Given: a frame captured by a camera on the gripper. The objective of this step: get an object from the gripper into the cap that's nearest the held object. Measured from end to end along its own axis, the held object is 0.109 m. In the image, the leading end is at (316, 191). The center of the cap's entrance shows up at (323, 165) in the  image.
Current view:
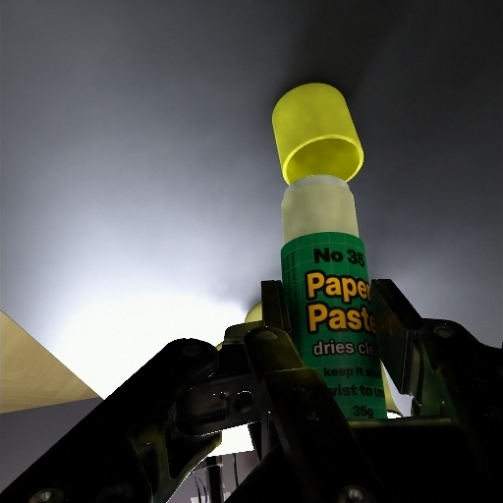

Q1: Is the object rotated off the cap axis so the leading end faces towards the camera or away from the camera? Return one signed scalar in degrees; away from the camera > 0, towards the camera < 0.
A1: -7
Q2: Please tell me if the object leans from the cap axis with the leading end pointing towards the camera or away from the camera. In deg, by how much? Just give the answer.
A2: Towards, 7°
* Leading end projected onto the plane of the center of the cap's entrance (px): (313, 182)
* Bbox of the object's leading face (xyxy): [283, 173, 349, 208]
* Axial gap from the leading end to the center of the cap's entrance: 5 mm
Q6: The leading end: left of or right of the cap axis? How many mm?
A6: Left, 5 mm
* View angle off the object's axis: 59°
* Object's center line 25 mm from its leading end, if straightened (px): (330, 246)
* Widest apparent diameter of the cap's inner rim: 76 px
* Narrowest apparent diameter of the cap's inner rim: 49 px
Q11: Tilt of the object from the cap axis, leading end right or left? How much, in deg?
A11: Right, 8°
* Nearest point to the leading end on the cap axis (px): (325, 175)
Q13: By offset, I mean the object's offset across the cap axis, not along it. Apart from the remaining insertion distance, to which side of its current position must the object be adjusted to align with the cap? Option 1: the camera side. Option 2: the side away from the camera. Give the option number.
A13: 1
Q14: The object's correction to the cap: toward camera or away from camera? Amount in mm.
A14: Toward camera, 7 mm.
